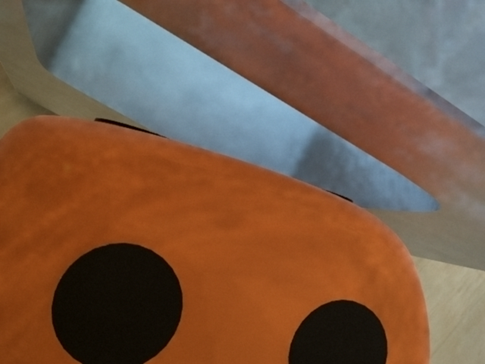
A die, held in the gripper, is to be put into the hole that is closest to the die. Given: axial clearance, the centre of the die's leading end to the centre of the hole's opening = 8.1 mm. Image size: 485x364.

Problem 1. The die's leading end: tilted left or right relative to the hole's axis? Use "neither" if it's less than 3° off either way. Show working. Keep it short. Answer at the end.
Leading end at [212, 164]
30 mm back along its center line: [171, 298]
If it were straight, that would be at [148, 291]
The difference has a component of 24.1 px right
At about 4.74 px/mm, that's 24.1 / 4.74 = 5.1 mm
Its back end leans asin(5.1 / 30) = 10° that way, so its leading end points left
=> Left

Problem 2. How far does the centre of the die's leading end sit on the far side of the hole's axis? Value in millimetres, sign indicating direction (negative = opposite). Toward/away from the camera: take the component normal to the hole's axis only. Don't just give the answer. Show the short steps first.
Leading end at [212, 164], hole at [203, 125]
Gap along the axis ≈ 8.1 mm
Pushed straight in, it lands at [228, 131]
Its miss has a component of 5.6 px closer to the camera
Scale that way ≈ 0.98 px/mm
Offset = 5.6 / 0.98 = 5.7 mm
=> -5.7

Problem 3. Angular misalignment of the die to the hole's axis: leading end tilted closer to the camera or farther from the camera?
Closer
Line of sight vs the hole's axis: 78°
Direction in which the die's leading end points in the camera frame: [0.28, -0.96, 0.07]
